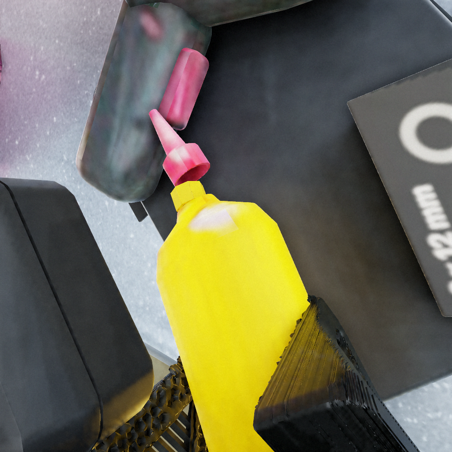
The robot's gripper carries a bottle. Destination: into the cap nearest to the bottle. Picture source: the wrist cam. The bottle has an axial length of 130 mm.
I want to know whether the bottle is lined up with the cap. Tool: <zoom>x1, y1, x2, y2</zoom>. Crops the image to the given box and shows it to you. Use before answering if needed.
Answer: <zoom>110, 110, 280, 280</zoom>
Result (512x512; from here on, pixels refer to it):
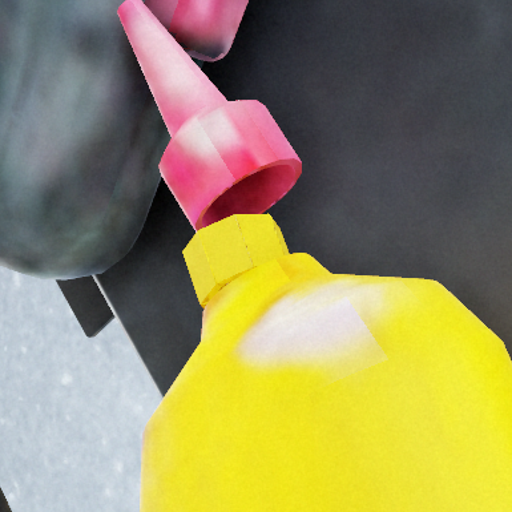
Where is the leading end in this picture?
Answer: [231, 240]
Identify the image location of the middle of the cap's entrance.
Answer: [248, 197]
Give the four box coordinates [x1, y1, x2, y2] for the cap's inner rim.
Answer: [200, 164, 294, 228]
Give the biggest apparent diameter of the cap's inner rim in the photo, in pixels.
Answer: 108
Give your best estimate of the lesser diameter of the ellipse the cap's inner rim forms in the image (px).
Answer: 36
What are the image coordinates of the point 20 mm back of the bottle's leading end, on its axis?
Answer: [273, 356]
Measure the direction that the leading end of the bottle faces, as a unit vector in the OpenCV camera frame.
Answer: [-0.34, -0.88, 0.33]
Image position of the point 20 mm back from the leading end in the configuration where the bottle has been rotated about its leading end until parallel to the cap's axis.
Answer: [298, 351]
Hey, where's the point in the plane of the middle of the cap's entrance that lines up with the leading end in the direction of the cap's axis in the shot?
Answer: [214, 211]
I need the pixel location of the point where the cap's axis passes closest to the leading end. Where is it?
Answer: [265, 225]
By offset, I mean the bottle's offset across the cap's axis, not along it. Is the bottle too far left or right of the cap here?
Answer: left
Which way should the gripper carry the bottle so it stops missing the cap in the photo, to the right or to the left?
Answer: It should carry it to the right.
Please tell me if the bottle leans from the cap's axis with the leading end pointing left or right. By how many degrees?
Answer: 10 degrees right
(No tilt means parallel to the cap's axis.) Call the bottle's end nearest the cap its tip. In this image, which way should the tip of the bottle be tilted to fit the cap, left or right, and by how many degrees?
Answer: Left, 10 degrees
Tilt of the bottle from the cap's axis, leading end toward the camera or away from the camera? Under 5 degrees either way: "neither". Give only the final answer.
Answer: Away
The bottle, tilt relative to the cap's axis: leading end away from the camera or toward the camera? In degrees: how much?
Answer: 10 degrees away
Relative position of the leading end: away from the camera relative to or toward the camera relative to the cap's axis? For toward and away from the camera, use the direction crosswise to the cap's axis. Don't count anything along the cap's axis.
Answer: Toward
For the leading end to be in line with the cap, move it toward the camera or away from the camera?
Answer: Away
